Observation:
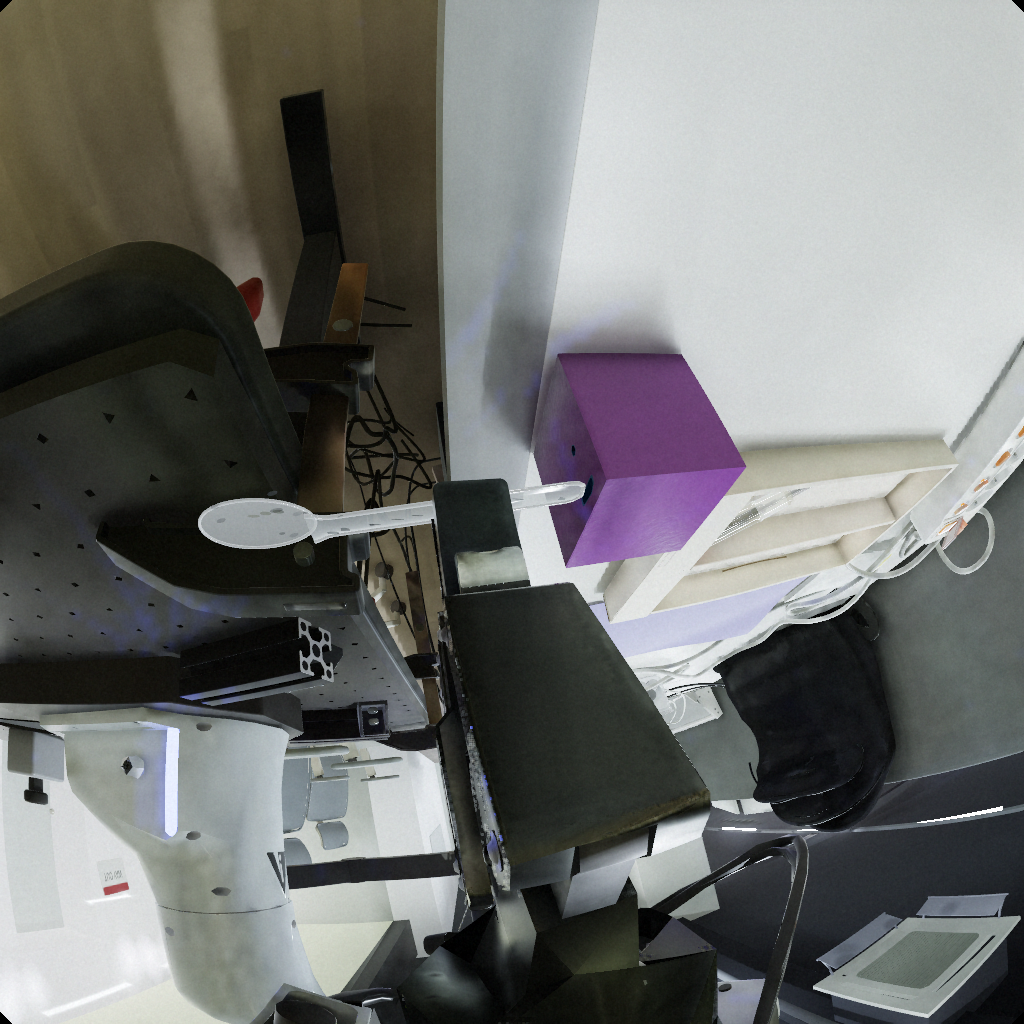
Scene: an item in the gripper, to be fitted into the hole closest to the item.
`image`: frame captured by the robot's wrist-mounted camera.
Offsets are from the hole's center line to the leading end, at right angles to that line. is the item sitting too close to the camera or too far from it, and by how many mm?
too close to the camera, 3.6 mm
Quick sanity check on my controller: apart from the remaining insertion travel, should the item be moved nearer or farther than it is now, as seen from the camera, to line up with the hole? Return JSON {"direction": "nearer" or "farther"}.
{"direction": "farther"}
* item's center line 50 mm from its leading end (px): (423, 510)
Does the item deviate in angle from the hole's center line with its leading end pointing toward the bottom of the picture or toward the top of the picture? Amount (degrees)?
up, 1°
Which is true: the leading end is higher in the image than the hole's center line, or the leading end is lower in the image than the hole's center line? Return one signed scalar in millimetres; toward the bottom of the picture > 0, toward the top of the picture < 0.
-0.3
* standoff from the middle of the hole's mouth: 2.8 mm
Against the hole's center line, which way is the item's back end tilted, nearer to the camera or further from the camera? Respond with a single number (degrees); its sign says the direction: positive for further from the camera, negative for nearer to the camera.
-1
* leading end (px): (583, 491)
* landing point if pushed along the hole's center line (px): (591, 490)
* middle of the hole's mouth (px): (587, 492)
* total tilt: 1°
